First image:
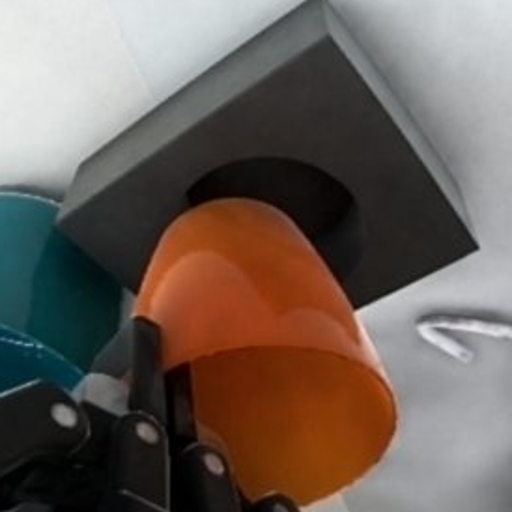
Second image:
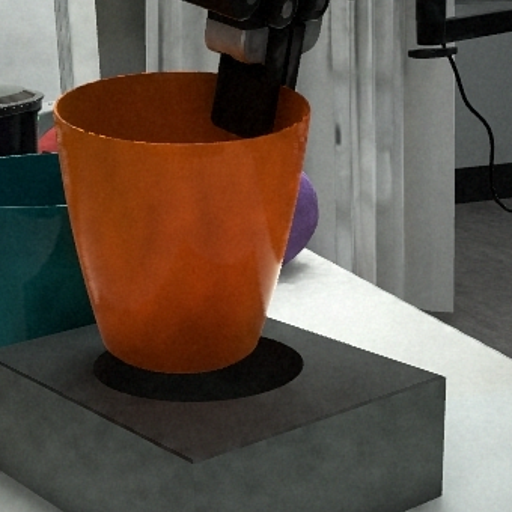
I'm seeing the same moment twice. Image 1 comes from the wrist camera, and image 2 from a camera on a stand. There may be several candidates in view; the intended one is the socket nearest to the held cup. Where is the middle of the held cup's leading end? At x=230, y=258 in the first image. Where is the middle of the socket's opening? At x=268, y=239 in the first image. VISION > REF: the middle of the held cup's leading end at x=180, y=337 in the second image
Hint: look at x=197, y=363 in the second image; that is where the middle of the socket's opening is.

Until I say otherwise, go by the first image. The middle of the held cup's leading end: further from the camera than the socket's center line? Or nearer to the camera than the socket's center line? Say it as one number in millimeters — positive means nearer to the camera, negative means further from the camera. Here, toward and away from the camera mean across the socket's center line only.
-6.2
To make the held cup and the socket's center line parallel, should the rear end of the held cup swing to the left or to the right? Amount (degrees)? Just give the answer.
9 degrees left
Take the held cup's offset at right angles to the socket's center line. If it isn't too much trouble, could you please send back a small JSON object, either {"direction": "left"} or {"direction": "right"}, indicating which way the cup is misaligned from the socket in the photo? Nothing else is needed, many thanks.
{"direction": "left"}
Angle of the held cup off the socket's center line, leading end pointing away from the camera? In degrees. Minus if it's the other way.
2
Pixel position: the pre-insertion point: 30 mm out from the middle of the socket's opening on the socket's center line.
x=266, y=300
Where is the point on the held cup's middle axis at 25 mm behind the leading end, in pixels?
x=237, y=307
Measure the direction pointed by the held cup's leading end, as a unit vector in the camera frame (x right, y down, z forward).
[-0.03, -0.62, 0.78]
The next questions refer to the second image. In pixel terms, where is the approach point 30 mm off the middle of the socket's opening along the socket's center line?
x=195, y=272
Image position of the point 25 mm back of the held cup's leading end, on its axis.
x=180, y=268
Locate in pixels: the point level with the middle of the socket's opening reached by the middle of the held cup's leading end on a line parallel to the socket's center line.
x=180, y=350
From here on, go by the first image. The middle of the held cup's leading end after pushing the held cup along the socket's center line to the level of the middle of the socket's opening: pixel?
x=231, y=250
